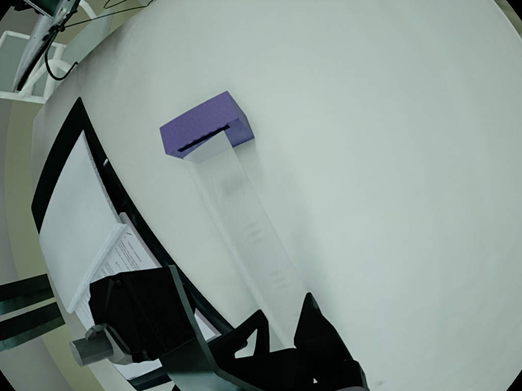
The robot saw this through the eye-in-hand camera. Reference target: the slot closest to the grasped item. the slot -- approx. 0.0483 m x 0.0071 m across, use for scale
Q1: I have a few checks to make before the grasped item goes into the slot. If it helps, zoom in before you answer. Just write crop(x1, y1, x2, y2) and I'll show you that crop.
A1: crop(120, 80, 410, 370)
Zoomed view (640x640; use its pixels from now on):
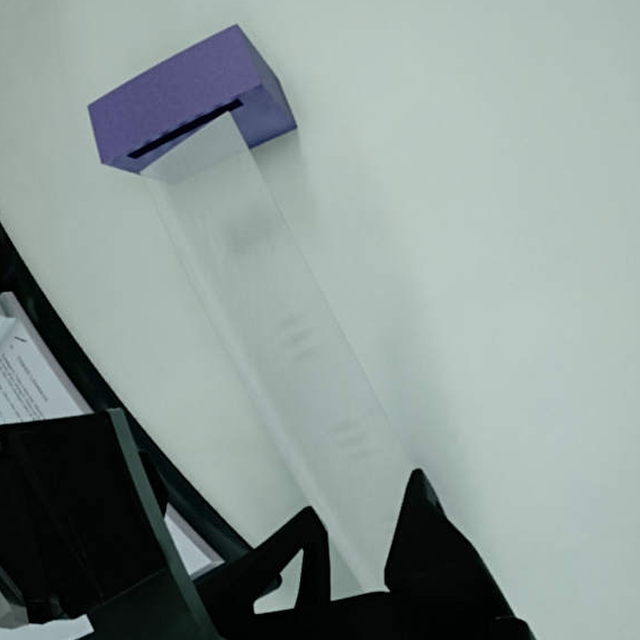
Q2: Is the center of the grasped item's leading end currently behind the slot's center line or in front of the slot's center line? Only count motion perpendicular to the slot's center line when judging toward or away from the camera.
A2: behind
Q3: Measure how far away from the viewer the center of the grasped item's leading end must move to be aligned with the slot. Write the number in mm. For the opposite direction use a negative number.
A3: -6.0
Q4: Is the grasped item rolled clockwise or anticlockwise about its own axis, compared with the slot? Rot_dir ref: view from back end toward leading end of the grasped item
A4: anticlockwise
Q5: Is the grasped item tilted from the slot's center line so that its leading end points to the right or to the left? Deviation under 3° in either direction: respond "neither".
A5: left
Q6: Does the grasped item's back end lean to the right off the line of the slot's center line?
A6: yes
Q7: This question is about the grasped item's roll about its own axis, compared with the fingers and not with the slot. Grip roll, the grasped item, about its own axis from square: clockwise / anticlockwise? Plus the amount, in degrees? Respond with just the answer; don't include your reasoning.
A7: 0°
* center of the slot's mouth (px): (183,130)
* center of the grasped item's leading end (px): (182,143)
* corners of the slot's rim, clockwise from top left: (125,155), (237,98), (244,104), (135,159)
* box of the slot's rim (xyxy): [125, 98, 244, 159]
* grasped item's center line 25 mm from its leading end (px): (209,199)
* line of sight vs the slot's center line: 67°
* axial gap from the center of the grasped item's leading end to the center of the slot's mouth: 2.5 mm
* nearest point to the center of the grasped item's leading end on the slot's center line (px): (185,135)
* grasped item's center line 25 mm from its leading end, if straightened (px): (202,202)
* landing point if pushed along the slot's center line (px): (180,137)
